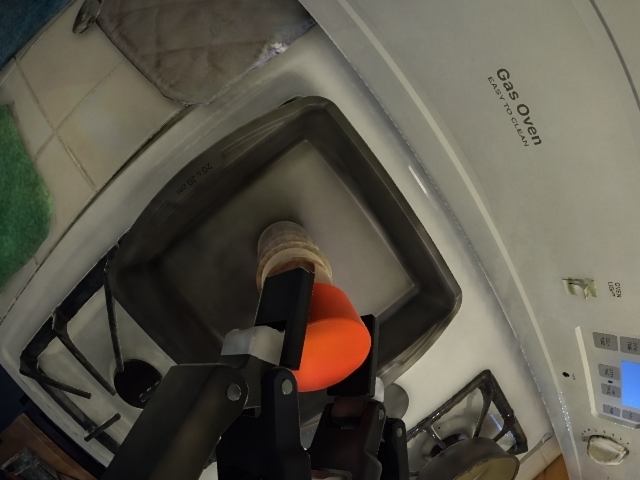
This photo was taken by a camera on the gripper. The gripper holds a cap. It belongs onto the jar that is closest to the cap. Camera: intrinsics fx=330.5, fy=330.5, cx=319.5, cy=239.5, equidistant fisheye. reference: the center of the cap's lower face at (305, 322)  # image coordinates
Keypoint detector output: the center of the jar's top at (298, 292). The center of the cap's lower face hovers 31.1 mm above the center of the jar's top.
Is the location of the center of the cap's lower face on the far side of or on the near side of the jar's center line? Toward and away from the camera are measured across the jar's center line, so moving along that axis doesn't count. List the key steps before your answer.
Leading end at (305, 322), jar at (298, 292)
Gap along the axis ≈ 31.1 mm
Pushed straight on, it lands at (298, 296)
Its miss has a component of 4.0 px to the far side
Scale that way ≈ 1.77 px/mm
Offset = 4.0 / 1.77 = 2.3 mm
Final answer: Far side
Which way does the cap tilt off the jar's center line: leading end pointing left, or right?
Left
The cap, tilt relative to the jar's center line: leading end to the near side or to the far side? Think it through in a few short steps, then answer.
Leading end at (305, 322)
20 mm back along its center line: (318, 355)
If it were straight, that would be at (311, 344)
The difference has a component of 14.4 px to the far side
At about 2.15 px/mm, that's 14.4 / 2.15 = 6.7 mm
Its tail end leans asin(6.7 / 20) = 20° that way, so its leading end points to the near side
Final answer: Near side
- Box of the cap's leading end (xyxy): [256, 282, 351, 355]
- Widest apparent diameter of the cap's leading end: 98 px
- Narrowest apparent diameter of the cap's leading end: 68 px
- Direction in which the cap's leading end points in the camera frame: [-0.31, -0.48, 0.82]
